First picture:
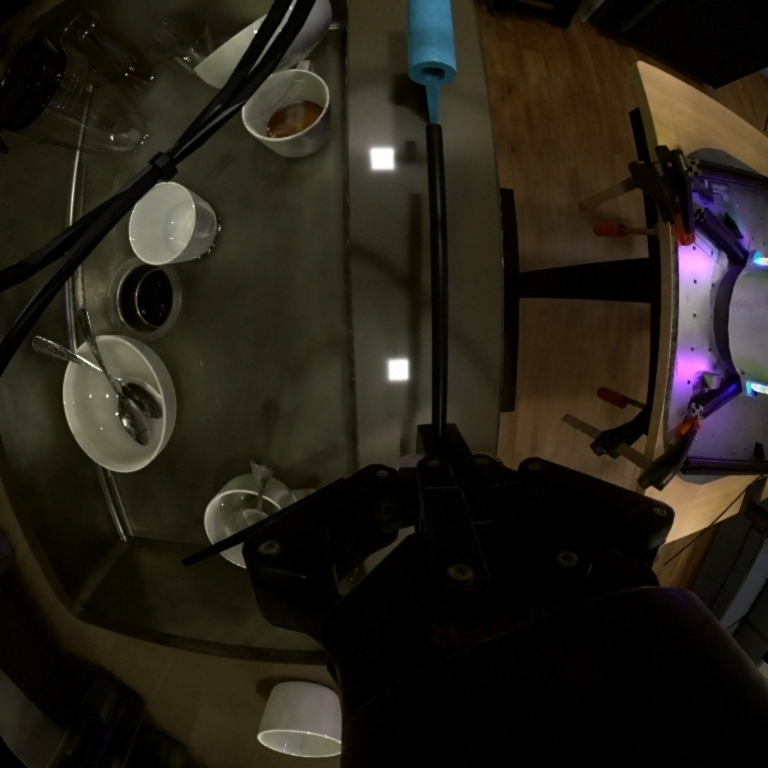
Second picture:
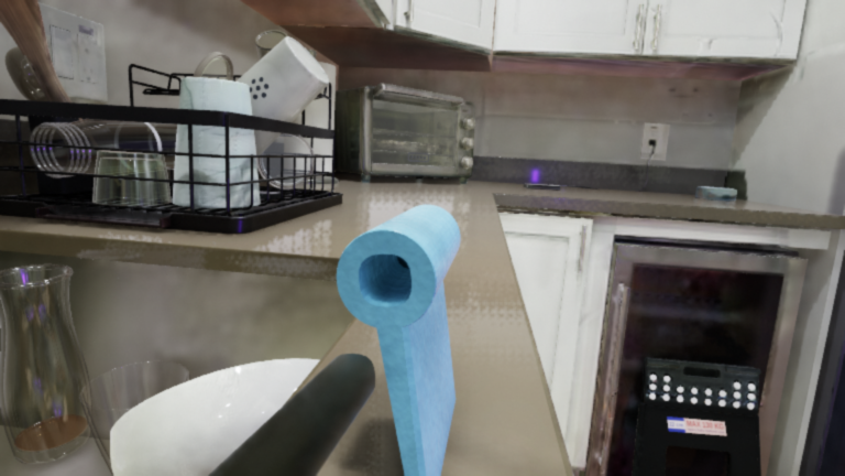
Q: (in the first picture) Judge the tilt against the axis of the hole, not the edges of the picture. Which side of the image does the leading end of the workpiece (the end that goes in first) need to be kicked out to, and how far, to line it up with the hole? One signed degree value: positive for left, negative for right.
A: -2°

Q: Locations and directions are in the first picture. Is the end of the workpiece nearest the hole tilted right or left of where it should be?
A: left

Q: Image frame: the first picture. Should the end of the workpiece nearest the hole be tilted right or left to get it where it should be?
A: right

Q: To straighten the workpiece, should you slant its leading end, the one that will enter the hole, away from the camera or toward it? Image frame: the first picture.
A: toward

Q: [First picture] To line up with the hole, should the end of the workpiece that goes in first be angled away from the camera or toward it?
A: toward

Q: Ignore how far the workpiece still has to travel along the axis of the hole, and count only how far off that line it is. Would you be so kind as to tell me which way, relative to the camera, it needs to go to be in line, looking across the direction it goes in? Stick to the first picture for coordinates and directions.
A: Toward the camera

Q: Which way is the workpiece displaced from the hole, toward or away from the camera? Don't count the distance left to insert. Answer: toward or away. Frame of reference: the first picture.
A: away
